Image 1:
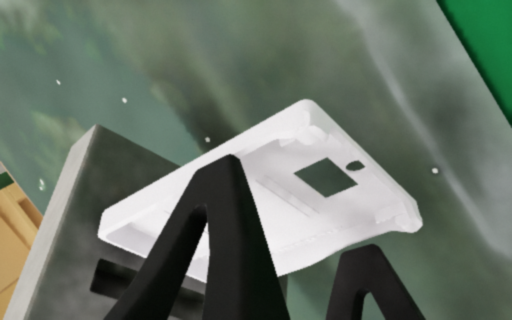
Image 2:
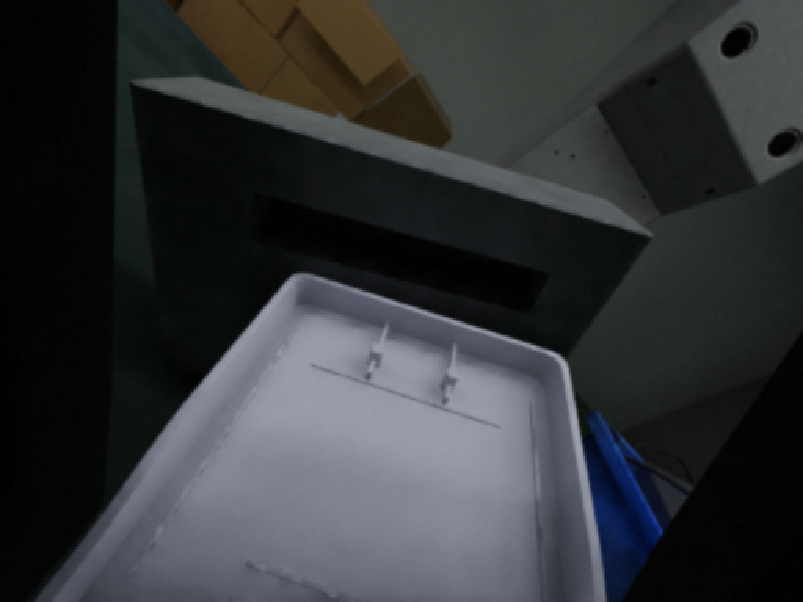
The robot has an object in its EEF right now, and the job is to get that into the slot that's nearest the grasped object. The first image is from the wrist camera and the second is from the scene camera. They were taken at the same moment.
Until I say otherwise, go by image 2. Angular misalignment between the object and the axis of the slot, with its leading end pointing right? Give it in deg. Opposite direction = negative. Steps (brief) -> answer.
Leading end at [424, 324]
50 mm back along its center line: [362, 557]
If it were straight, that would be at [423, 555]
The difference has a component of 62.1 px left
At about 7.4 px/mm, that's 62.1 / 7.4 = 8.4 mm
Its tail end leans asin(8.4 / 50) = 10° that way, so its leading end points right
Answer: 10
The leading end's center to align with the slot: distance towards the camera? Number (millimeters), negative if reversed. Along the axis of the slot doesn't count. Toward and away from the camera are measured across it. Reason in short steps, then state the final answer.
Image 2: leading end at [424, 324], slot at [401, 257]
Image 1: leading end at [170, 257], slot at [177, 301]
Let g be the gap along the axis, d the offset away from image 2's camera, and s the offset to the right in image 2
s ≈ 6.4 mm
In image 2 it looks 15.6 mm out along the axis: 0.45 g + 0.89 d - 0.08 s = 15.6
In image 1 it looks -16.6 mm across the axis (down is positive): -0.97 d - 0.25 s = -16.6
Solving: g = 5.2 mm, d = 15.5 mm
Answer: 15.5
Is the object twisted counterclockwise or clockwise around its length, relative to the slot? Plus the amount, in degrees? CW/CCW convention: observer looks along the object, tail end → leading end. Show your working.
Across its leading end, its midline runs from [298, 284] to [554, 366]
Matched to the slot, that would run from [298, 280] to [551, 369]
So it's rolled about 2° counterclockwise
Answer: 2 degrees counterclockwise
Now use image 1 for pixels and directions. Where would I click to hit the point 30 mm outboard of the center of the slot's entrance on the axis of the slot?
[226, 287]
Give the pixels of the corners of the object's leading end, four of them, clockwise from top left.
[100, 213], [228, 271], [228, 292], [95, 238]
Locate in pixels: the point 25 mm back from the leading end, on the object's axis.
[218, 236]
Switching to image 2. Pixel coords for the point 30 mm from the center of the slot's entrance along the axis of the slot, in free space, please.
[391, 338]
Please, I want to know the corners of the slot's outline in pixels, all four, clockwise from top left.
[252, 191], [551, 273], [528, 313], [250, 240]
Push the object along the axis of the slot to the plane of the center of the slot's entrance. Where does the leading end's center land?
[424, 312]
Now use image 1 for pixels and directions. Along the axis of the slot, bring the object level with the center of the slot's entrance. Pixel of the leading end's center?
[163, 260]
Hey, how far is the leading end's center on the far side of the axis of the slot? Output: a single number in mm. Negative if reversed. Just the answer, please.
-0.9
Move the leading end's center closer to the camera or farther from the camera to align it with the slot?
farther
